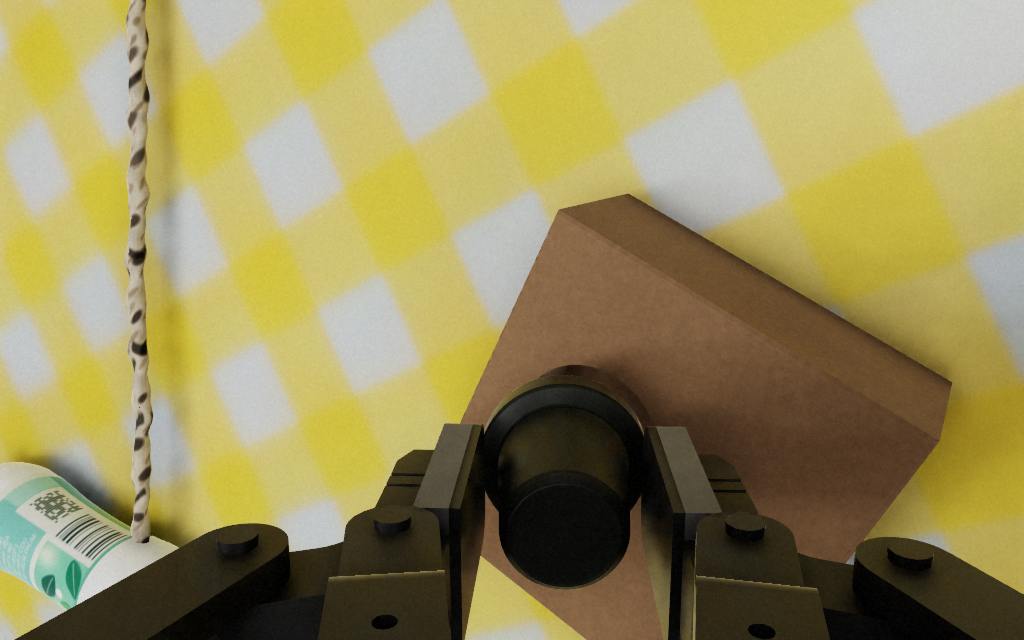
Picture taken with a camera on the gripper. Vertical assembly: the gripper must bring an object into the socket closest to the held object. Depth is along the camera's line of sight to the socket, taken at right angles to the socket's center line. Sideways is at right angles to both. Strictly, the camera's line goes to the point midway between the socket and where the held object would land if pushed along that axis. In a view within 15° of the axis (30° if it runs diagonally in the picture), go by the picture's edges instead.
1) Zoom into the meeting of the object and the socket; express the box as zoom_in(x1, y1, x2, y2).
zoom_in(450, 210, 880, 640)
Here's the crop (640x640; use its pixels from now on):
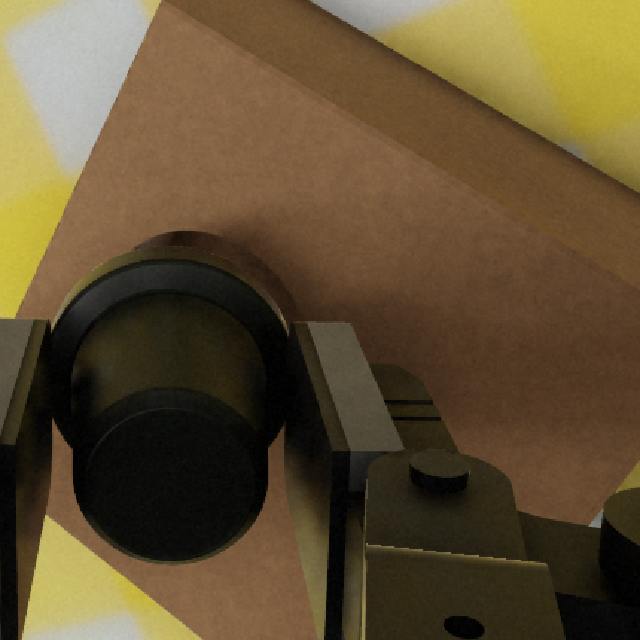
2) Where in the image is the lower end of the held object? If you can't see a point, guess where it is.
(168, 358)
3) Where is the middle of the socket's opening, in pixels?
(199, 339)
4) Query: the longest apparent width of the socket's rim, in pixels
227 px
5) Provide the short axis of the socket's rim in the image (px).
191 px
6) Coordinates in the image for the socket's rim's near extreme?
(279, 277)
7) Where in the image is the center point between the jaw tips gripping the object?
(169, 419)
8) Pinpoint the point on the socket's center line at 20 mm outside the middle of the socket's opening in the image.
(135, 389)
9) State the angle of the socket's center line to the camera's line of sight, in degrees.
32°
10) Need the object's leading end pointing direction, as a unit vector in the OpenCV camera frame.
[0.05, -0.25, 0.97]
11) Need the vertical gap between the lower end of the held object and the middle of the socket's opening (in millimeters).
18.8 mm
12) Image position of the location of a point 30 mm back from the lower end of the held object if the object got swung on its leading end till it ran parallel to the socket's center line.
(47, 451)
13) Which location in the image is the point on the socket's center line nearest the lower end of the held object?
(139, 385)
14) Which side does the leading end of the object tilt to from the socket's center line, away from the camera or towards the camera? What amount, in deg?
away, 19°
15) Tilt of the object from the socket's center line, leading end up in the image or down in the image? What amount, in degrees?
up, 18°
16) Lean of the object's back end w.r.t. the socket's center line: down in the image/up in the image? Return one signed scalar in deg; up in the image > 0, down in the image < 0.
-18
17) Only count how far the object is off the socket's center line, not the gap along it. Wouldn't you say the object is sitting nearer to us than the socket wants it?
Yes
